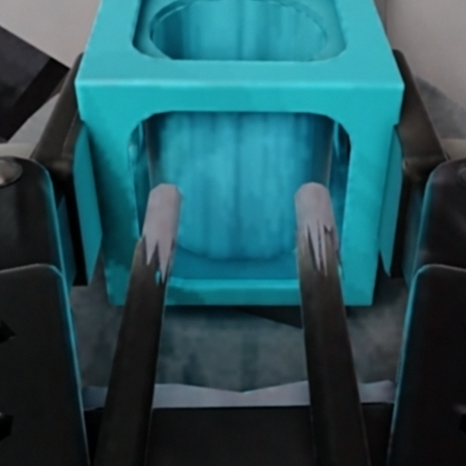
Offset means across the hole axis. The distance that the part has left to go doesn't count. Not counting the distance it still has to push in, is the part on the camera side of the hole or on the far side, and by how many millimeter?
On the camera side, 7.5 mm.

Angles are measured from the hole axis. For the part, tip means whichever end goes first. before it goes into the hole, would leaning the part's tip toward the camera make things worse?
yes

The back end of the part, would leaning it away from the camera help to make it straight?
No

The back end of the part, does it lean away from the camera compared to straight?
Yes

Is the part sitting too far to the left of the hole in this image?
Yes

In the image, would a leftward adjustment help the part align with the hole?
No

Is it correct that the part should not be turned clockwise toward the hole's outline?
No

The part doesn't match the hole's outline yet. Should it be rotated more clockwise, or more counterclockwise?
It should be rotated more clockwise.

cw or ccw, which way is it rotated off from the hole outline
ccw
